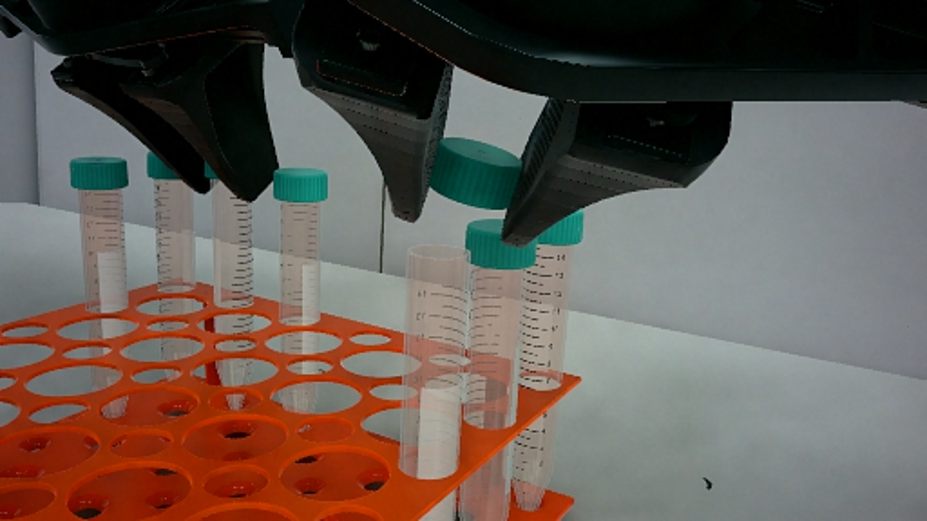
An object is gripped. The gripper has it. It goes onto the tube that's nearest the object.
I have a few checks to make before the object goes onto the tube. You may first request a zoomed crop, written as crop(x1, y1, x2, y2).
crop(350, 130, 590, 370)
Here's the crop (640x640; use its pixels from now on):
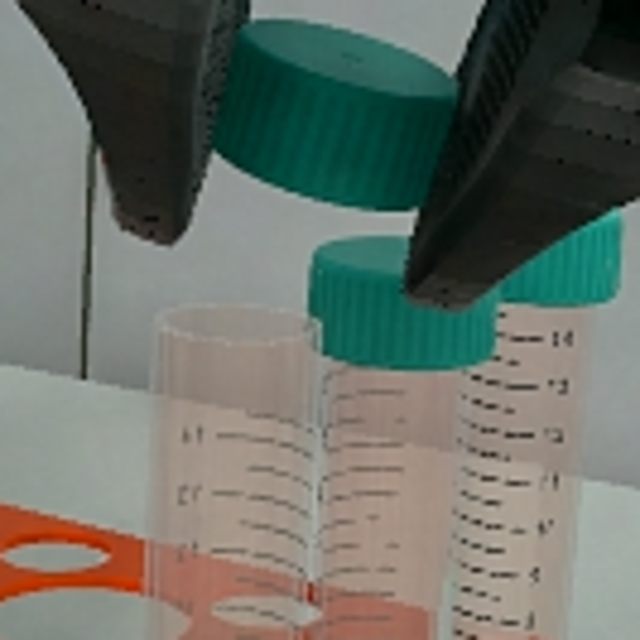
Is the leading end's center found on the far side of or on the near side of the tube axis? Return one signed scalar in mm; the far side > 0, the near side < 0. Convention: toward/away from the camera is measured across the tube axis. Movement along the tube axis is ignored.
-11.9
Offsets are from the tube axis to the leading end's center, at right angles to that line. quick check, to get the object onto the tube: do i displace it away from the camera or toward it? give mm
away from the camera, 11.9 mm
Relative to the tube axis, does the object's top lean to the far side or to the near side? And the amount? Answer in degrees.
7° to the near side
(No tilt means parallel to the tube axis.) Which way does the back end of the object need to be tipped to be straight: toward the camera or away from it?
The back end needs to be tipped away from the camera.
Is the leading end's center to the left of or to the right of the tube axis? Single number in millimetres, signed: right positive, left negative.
+7.0
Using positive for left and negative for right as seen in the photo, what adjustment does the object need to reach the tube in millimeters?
+7.0 mm
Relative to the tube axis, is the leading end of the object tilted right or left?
Left
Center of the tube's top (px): [238, 321]
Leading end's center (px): [320, 166]
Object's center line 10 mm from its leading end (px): [349, 62]
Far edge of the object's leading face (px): [322, 133]
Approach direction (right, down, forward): [-0.05, 0.97, 0.25]
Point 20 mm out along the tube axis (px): [246, 119]
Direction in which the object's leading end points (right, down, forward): [-0.26, 0.90, 0.36]
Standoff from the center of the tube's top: 17.8 mm
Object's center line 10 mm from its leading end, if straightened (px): [325, 56]
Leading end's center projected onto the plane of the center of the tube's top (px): [310, 355]
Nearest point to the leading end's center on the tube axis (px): [245, 141]
